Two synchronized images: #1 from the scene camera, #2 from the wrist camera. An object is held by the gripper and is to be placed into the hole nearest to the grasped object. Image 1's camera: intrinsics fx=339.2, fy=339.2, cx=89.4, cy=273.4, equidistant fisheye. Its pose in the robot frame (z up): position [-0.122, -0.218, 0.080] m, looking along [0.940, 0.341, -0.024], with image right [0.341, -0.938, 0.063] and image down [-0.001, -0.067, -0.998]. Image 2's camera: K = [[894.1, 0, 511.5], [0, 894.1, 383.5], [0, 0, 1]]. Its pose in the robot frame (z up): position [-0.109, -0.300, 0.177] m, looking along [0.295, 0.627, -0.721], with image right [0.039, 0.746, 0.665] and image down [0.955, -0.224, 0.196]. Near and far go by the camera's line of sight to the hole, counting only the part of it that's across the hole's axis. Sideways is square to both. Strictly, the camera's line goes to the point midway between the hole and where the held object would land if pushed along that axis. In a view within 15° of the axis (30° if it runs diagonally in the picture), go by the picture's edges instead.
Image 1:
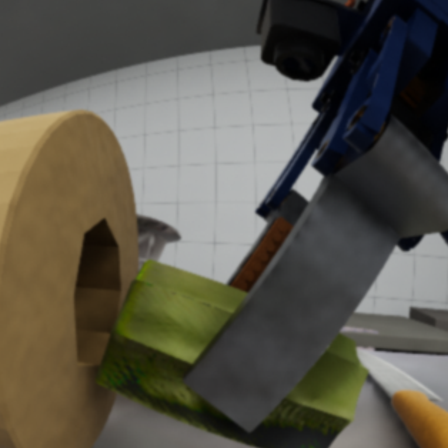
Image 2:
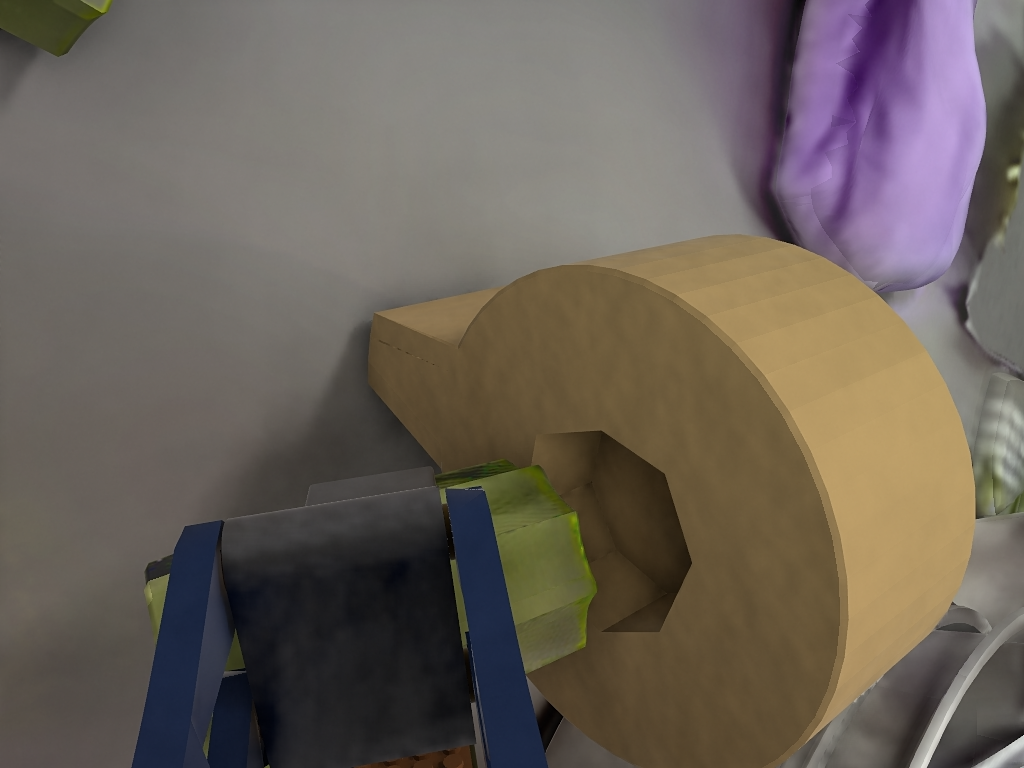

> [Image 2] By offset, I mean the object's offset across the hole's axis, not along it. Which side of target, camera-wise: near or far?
Far.

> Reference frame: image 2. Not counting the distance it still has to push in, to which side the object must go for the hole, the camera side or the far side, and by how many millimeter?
To the camera side, 8.7 mm.

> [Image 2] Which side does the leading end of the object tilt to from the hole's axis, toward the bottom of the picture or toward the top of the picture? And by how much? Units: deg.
down, 6.0°

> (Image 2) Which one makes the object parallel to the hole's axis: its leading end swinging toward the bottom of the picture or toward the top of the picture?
up

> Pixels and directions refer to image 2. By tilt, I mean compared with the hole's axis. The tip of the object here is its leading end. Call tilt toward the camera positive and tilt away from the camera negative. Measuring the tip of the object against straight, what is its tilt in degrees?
+16.2°
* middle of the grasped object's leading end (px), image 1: [122, 322]
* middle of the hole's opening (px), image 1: [101, 295]
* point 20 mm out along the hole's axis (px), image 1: [172, 301]
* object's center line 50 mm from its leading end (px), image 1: [277, 382]
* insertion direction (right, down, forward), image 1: [-0.94, -0.07, 0.34]
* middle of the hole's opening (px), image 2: [598, 529]
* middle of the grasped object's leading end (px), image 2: [549, 546]
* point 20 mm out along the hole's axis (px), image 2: [519, 566]
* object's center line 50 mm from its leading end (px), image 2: [291, 634]
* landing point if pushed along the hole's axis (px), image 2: [570, 537]
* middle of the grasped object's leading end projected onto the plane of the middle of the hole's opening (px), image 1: [103, 320]

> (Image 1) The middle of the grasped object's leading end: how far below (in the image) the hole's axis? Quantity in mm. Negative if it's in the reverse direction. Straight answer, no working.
7.0

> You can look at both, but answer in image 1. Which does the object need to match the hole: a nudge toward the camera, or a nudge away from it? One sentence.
It needs a nudge toward the camera.

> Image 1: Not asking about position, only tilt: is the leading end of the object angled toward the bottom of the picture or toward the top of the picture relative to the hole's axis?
up

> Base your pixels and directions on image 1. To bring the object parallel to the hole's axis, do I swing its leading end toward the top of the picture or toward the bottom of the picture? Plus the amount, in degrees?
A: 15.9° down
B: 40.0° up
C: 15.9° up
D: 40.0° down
A
